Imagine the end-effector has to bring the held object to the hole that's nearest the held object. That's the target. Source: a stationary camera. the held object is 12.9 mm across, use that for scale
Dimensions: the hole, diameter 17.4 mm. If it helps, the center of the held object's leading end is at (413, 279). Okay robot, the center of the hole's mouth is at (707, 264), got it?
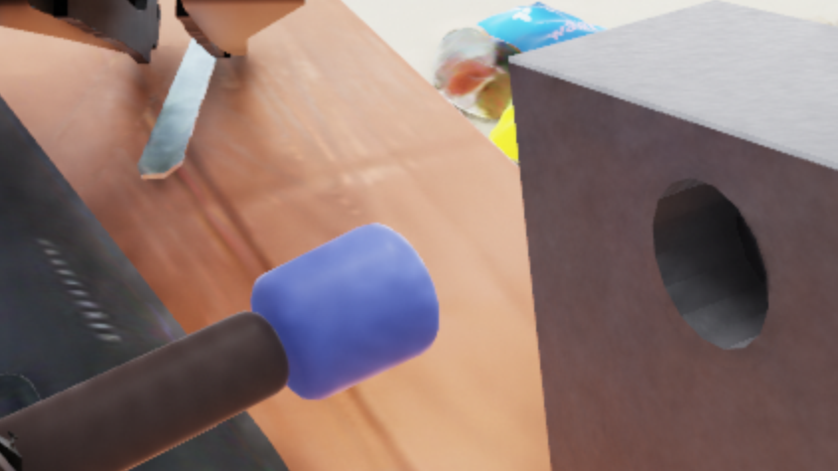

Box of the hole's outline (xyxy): [653, 177, 768, 349]
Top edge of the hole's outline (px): (676, 179)
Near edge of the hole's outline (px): (759, 248)
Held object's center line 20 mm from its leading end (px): (220, 371)
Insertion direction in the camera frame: [0.86, -0.27, 0.44]
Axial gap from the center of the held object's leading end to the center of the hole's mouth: 28.9 mm
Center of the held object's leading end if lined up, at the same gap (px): (457, 357)
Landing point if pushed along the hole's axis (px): (661, 194)
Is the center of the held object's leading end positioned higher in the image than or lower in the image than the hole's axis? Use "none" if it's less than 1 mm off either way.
Higher
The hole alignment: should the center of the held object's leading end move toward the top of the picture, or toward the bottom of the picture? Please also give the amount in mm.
8.1 mm down
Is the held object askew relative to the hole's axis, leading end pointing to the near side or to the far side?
Near side
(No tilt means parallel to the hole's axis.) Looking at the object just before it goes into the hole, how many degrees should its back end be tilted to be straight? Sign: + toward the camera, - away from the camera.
+4°
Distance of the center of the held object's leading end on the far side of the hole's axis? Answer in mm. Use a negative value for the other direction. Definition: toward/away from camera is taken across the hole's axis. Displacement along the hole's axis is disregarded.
+3.3
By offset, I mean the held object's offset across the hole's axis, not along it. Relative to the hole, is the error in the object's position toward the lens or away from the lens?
Away from the lens
